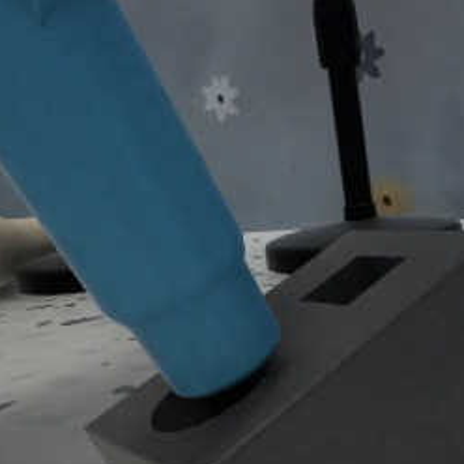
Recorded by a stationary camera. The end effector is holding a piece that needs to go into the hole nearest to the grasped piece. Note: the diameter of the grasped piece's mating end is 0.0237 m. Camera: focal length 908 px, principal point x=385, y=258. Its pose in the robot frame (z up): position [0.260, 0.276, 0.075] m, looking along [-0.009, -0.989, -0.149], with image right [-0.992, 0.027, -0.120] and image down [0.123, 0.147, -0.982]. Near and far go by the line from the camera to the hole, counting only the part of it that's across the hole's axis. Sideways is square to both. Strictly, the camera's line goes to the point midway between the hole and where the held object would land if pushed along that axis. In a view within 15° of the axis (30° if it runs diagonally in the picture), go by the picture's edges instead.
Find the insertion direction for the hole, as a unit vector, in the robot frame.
[-0.31, -0.19, -0.93]

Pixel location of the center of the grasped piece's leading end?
x=231, y=364

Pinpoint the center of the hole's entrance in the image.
x=211, y=388

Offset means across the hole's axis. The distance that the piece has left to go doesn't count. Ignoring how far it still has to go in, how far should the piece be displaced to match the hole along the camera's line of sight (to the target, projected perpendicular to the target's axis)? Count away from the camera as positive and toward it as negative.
+4 mm

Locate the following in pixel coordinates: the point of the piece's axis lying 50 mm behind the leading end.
x=87, y=132

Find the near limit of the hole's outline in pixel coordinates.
x=224, y=412

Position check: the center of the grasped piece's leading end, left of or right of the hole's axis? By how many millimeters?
right, 5 mm

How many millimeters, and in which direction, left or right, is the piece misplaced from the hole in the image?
5 mm, right

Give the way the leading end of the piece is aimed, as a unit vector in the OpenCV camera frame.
[0.44, 0.84, 0.34]

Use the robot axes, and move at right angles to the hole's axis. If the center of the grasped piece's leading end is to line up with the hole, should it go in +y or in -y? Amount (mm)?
-y, 2 mm

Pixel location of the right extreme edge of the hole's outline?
x=270, y=353

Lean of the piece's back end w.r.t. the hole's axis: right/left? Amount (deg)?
left, 1°

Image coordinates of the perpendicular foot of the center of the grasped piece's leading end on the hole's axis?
x=202, y=373

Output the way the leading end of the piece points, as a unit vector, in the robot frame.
[-0.33, -0.20, -0.92]

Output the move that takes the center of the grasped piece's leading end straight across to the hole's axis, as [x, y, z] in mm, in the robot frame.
[6.1, -2.2, -1.6]

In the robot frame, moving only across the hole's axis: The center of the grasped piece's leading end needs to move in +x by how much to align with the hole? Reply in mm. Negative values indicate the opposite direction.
6

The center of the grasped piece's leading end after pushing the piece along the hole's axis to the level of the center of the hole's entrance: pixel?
x=240, y=380
